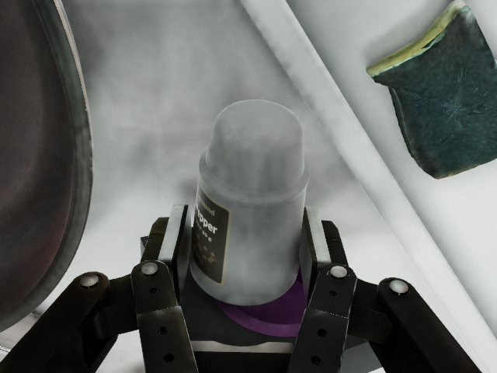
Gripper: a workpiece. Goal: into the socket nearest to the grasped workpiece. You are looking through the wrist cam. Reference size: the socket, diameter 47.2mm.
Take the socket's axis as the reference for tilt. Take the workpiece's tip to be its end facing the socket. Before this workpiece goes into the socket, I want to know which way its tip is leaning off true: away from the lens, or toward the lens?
Away from the lens
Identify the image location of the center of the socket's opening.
[276, 280]
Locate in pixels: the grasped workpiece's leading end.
[244, 260]
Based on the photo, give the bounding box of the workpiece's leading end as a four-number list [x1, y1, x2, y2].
[188, 221, 298, 306]
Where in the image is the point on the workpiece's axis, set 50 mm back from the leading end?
[254, 166]
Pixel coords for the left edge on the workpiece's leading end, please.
[190, 251]
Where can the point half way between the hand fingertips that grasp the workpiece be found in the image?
[245, 221]
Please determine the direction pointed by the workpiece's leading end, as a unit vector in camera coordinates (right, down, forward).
[-0.08, 0.76, 0.65]
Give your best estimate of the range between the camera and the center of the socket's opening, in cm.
20.4 cm
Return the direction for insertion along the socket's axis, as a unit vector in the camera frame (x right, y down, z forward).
[-0.10, 0.83, 0.54]
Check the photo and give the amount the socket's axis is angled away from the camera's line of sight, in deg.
46.2 degrees
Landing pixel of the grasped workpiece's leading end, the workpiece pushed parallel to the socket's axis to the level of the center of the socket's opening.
[242, 277]
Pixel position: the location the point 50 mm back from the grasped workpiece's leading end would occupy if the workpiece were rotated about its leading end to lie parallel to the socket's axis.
[256, 156]
